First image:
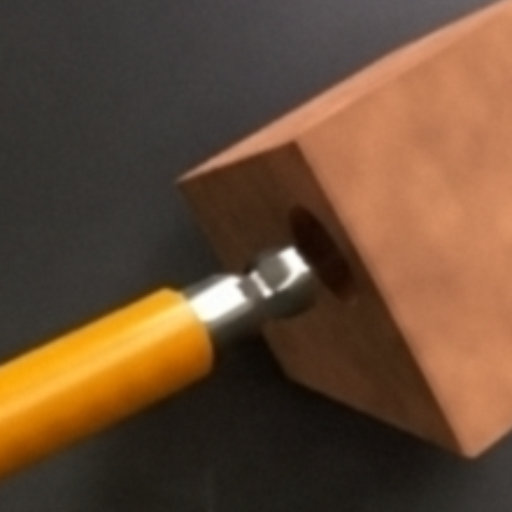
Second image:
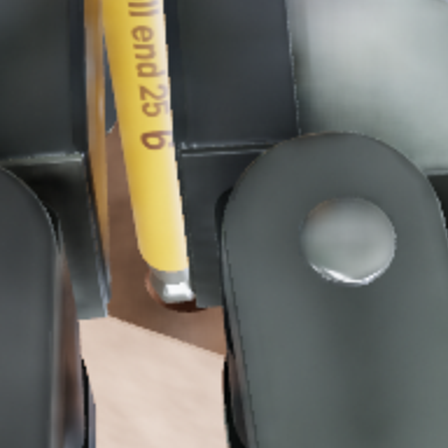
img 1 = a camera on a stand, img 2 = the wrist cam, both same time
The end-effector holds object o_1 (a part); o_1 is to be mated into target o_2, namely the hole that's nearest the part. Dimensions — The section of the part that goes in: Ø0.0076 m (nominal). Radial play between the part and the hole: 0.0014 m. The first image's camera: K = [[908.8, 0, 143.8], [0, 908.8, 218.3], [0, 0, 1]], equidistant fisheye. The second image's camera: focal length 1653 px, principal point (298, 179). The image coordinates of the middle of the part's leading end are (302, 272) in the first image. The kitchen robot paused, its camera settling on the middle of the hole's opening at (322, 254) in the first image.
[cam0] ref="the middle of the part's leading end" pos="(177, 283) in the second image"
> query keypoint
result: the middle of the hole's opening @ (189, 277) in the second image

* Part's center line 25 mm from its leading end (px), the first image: (37, 404)
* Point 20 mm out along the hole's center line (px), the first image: (130, 375)
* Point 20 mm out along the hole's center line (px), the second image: (178, 166)
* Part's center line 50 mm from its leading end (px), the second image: (153, 62)
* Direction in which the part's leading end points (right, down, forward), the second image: [-0.02, 0.46, 0.89]
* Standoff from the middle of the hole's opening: 3.3 mm
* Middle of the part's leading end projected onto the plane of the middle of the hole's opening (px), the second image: (179, 300)
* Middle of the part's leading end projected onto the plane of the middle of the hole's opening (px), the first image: (334, 251)

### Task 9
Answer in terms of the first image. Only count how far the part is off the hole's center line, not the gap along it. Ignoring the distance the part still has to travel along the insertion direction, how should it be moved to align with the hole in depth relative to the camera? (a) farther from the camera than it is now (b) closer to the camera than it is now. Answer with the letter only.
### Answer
a

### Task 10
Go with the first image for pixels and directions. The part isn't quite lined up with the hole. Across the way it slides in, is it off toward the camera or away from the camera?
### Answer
toward

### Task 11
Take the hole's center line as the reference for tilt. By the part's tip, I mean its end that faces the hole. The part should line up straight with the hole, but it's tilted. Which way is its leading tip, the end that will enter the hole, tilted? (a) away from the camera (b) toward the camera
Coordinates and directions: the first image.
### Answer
a

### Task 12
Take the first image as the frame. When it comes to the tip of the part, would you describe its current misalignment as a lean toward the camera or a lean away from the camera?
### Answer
Away

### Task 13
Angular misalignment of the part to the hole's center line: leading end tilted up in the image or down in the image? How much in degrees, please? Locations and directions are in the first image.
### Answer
Down, 5 deg

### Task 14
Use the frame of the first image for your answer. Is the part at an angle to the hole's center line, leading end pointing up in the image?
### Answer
No

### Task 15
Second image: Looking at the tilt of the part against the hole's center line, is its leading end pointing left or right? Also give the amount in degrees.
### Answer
0 deg
